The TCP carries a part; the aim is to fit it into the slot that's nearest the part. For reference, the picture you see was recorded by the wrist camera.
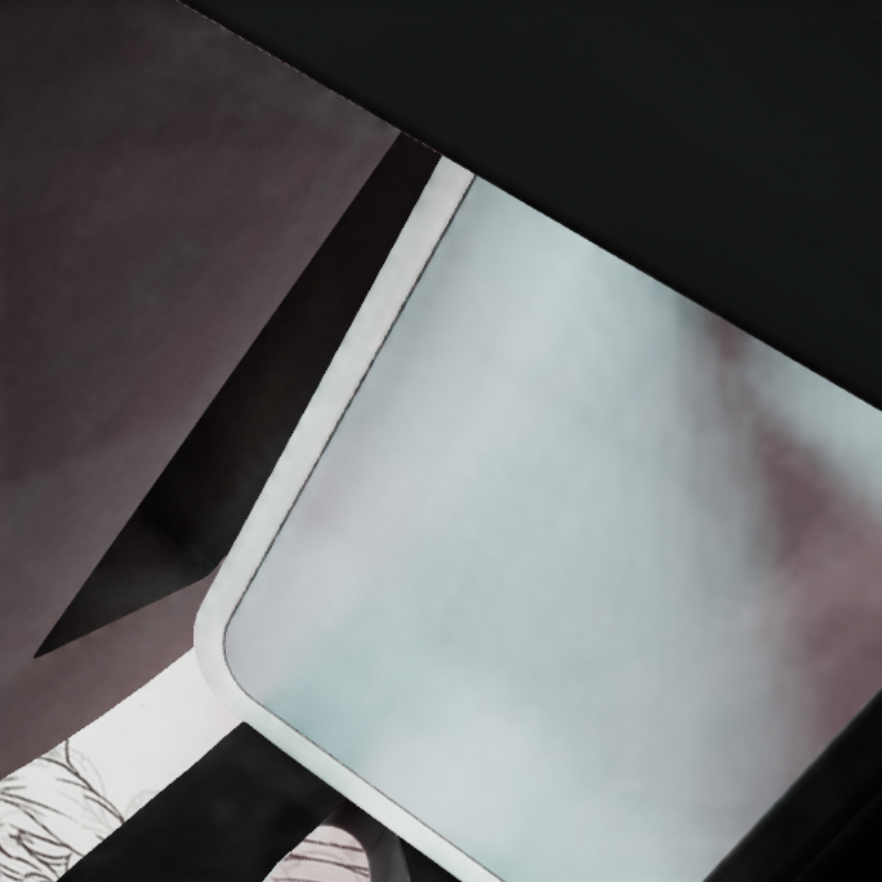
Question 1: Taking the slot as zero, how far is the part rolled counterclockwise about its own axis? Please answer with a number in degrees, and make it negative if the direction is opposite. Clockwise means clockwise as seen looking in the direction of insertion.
7

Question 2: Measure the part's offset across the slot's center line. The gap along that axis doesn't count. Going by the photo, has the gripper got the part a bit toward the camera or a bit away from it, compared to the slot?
A bit away from the camera, 2 mm.

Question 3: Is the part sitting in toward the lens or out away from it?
out

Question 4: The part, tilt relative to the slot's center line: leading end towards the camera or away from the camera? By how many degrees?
1° towards

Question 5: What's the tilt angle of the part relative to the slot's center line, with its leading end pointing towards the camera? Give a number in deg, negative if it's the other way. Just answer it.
1

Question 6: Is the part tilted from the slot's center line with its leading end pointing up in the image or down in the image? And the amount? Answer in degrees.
6° down

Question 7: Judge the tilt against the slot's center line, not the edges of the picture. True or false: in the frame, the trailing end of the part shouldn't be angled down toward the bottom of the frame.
False

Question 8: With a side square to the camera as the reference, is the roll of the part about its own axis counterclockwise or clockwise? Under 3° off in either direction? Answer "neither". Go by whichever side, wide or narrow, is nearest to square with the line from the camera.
Counterclockwise
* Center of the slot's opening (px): [348, 314]
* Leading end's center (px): [383, 340]
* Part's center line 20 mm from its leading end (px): [573, 474]
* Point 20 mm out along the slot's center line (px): [524, 468]
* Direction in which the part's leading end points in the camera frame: [-0.82, -0.57, 0.06]
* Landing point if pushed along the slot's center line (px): [354, 315]
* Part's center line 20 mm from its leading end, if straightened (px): [558, 493]
